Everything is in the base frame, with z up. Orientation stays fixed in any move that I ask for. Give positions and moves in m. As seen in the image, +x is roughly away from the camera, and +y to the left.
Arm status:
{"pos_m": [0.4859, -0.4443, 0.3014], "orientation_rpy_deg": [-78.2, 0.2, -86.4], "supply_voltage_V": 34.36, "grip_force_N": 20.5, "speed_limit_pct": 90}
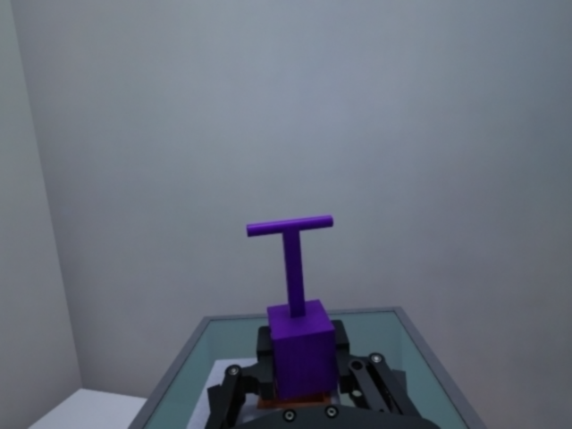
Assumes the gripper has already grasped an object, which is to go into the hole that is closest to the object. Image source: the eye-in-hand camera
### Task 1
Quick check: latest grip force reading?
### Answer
20.5 N
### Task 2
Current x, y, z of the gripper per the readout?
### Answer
[0.4859, -0.4443, 0.3014]
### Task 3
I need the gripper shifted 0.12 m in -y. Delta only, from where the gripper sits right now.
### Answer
[0.0000, -0.1200, 0.0000]
